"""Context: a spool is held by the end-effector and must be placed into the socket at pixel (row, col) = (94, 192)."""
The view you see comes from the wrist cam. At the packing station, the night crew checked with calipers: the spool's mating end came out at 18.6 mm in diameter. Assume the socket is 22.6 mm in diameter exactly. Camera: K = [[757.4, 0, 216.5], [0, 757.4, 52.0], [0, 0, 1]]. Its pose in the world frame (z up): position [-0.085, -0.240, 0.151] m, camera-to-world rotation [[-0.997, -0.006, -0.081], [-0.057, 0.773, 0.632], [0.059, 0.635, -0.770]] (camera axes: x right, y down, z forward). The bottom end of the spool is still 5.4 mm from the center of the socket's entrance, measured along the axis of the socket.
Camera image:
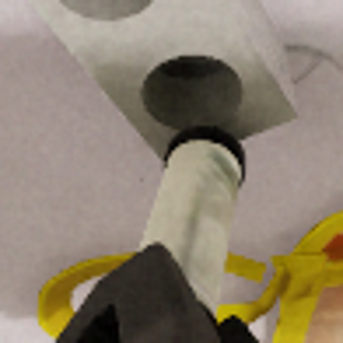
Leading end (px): (206, 158)
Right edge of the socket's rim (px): (243, 91)
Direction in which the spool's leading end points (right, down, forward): [0.12, -0.48, 0.87]
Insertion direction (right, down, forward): [-0.06, -0.63, 0.77]
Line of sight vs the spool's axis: 37°
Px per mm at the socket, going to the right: 4.6
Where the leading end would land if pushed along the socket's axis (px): (205, 141)
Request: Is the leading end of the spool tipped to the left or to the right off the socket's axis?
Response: Right
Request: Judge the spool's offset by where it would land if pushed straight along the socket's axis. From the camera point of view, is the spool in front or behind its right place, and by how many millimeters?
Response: Behind, 15.0 mm
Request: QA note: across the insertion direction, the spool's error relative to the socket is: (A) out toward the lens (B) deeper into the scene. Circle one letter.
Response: B
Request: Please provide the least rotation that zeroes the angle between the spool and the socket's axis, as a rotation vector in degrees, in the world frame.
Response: [-10, -11, 0]
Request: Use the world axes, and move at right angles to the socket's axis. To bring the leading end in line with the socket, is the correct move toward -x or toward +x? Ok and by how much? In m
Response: +x, 0.0035 m
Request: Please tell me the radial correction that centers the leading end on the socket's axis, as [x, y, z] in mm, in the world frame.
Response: [3.5, -14.8, 0.0]
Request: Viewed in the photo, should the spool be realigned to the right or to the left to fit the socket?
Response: Left
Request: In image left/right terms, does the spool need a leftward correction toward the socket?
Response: Yes
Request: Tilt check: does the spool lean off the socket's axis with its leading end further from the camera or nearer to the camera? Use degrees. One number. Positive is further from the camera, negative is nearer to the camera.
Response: +11
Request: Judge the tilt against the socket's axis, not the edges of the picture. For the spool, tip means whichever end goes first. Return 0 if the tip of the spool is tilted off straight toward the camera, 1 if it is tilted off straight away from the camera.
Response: 1
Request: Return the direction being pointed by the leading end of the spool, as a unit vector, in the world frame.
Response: [-0.18, 0.18, -0.97]
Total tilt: 15°
